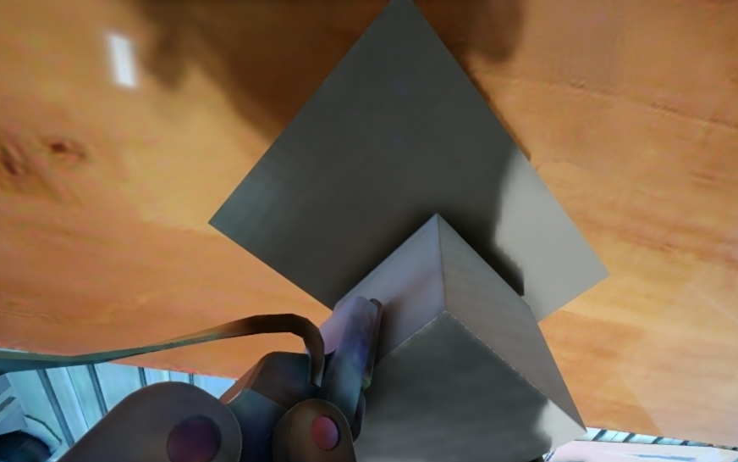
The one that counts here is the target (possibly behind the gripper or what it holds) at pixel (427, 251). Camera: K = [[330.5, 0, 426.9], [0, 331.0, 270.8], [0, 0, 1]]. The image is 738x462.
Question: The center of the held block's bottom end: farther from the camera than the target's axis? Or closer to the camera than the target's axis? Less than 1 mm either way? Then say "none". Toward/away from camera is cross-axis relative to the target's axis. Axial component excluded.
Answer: Farther

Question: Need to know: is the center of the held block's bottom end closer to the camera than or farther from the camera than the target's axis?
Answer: Farther

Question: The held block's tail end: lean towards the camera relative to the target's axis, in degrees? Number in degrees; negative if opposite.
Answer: 1.4

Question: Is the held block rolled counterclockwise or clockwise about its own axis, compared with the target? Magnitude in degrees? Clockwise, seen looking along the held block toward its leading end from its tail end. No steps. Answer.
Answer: 1.3° counterclockwise

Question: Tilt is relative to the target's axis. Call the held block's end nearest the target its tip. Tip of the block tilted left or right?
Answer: Right

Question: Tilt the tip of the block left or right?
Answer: Left

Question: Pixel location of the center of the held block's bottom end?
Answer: [433, 304]

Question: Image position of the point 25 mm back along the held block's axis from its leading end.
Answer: [434, 346]

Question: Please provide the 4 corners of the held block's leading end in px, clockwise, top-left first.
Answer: [335, 303], [437, 211], [530, 306], [430, 373]

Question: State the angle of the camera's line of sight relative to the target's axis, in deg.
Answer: 28.2

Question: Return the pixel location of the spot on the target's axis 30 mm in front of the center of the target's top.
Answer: [433, 294]

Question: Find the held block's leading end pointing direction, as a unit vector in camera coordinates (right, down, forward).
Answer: [-0.01, -0.51, 0.86]

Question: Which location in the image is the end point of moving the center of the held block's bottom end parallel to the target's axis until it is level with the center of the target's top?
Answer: [432, 297]
